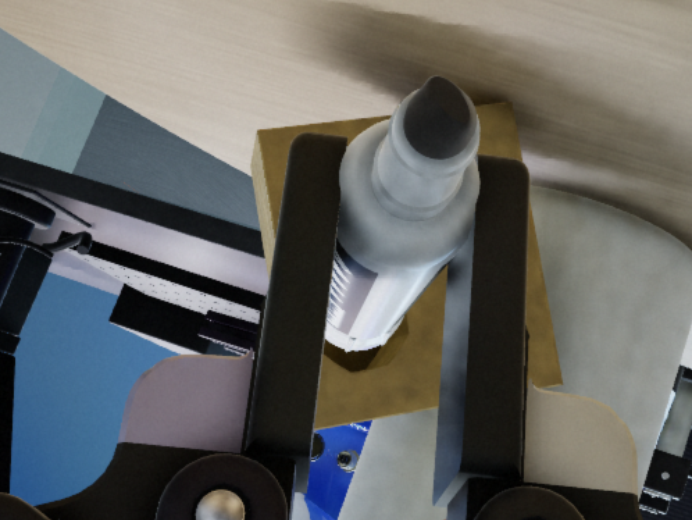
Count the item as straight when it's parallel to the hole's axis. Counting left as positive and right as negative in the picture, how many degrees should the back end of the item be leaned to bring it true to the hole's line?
-5°
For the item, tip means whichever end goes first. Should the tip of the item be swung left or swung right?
It should be swung left.
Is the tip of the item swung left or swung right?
It's swung right.
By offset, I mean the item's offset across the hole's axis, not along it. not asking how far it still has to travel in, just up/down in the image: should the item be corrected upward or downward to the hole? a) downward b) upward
a
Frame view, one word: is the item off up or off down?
up
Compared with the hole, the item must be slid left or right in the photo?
Right
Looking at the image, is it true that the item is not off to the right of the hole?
Yes
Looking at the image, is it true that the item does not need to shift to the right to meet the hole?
No
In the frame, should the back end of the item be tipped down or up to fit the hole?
down
